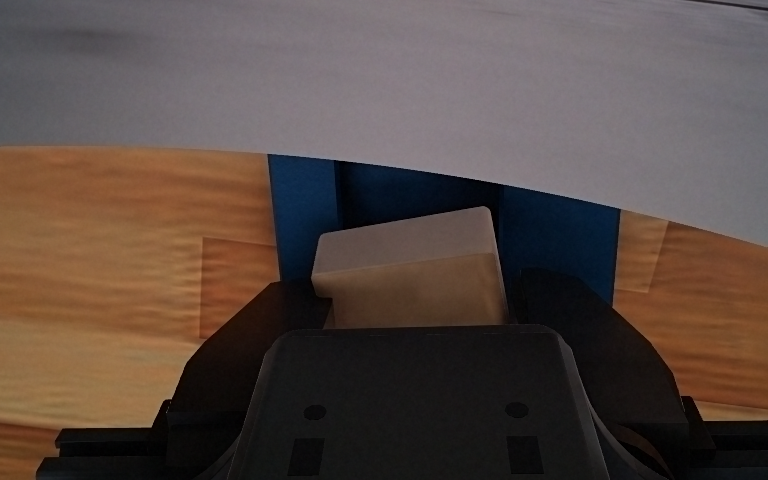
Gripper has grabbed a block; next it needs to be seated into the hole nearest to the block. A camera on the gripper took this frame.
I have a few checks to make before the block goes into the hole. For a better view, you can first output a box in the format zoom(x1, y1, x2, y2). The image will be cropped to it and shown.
zoom(240, 50, 610, 420)
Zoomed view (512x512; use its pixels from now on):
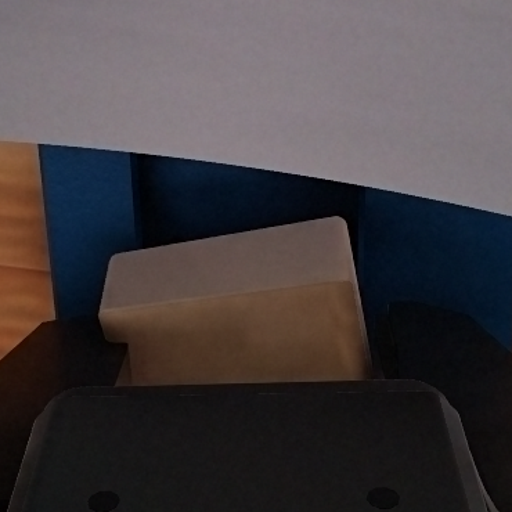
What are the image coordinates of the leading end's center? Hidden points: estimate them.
[248, 329]
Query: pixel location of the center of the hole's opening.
[248, 211]
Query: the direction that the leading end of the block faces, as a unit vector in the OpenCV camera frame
[0.04, -0.52, 0.85]
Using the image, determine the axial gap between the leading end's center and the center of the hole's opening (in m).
0.0147 m
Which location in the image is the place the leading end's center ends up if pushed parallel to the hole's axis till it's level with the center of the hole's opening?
[247, 280]
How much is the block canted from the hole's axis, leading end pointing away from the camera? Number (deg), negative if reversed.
-6.9
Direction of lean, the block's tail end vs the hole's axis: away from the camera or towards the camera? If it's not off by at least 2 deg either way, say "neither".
Away
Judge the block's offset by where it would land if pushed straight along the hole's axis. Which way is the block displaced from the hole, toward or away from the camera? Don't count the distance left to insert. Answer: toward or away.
away
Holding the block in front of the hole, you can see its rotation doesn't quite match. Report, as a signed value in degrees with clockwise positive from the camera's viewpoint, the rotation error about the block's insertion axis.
-10.1 degrees
